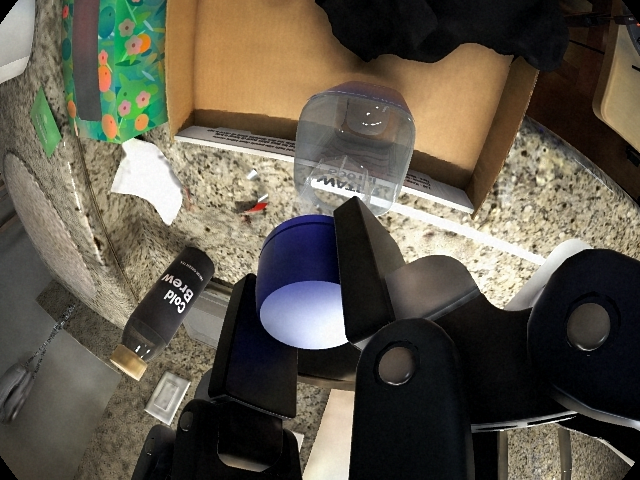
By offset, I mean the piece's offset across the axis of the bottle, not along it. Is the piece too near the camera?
No

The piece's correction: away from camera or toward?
Toward the camera.

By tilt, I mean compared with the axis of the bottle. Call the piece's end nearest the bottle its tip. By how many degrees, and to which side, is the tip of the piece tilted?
12° to the left

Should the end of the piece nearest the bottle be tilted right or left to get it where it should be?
right

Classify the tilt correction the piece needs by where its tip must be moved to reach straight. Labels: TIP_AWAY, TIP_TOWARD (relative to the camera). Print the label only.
TIP_TOWARD

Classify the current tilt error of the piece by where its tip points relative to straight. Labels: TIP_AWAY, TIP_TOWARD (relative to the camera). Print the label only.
TIP_AWAY
